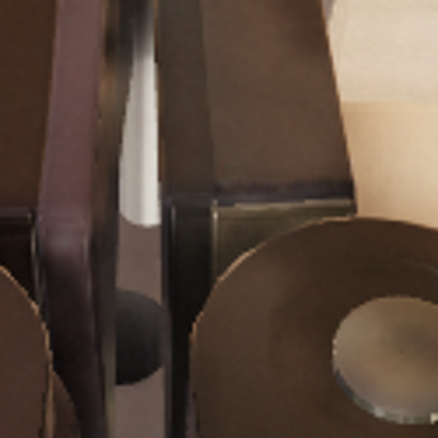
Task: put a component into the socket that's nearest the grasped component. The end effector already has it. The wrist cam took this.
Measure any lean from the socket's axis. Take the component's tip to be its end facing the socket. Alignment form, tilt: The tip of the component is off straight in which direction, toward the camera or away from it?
The tip is off straight by 3.5° toward the camera.

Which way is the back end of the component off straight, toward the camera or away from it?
Away from the camera, by 3.5°.

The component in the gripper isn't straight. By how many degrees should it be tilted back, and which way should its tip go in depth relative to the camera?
3.5°, tip away from the camera

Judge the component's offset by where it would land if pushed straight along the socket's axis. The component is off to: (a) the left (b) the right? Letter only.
b

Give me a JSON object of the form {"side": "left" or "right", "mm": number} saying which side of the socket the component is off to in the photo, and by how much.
{"side": "right", "mm": 2.8}
